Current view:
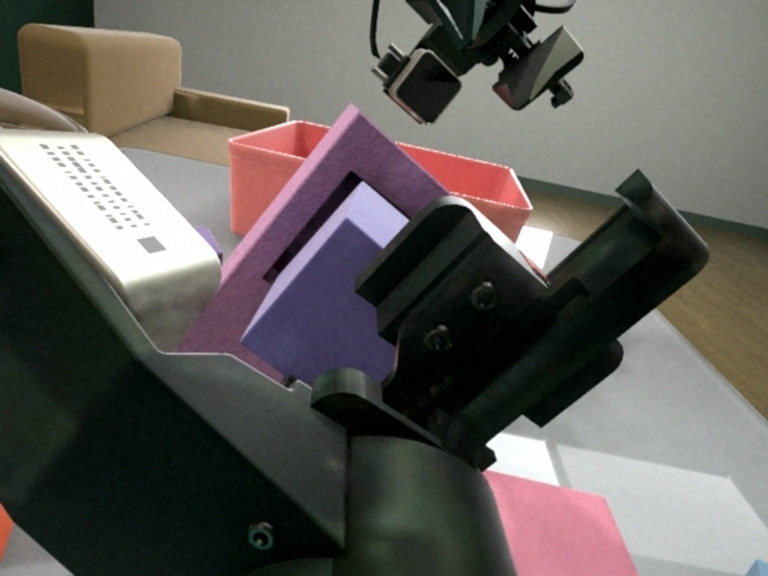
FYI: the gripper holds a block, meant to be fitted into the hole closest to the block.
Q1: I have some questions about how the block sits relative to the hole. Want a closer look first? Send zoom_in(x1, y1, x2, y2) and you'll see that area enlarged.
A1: zoom_in(230, 50, 600, 420)
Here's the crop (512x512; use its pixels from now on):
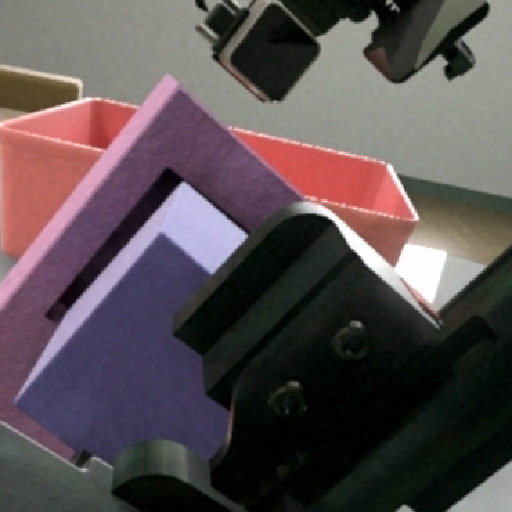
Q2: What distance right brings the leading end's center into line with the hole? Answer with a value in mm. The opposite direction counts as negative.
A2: -3
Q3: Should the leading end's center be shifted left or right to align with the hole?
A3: Left
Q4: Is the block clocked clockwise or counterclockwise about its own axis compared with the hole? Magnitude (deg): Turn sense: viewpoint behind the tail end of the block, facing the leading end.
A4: 0°
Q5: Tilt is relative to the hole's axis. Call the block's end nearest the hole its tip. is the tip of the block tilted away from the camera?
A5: yes
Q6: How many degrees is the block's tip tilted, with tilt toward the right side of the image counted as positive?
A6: 12°
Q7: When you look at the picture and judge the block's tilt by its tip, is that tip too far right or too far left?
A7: The tip is too far right.
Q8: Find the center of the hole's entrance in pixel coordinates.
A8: (181, 297)
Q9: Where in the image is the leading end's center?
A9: (195, 309)
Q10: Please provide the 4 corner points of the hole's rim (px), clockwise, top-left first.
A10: (169, 161), (311, 279), (190, 410), (43, 315)
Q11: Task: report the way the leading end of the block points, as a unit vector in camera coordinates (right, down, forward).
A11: [0.06, -0.38, 0.92]
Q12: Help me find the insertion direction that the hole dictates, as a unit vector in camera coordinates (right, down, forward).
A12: [-0.19, -0.44, 0.88]
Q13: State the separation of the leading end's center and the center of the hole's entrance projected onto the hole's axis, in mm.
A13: 12 mm
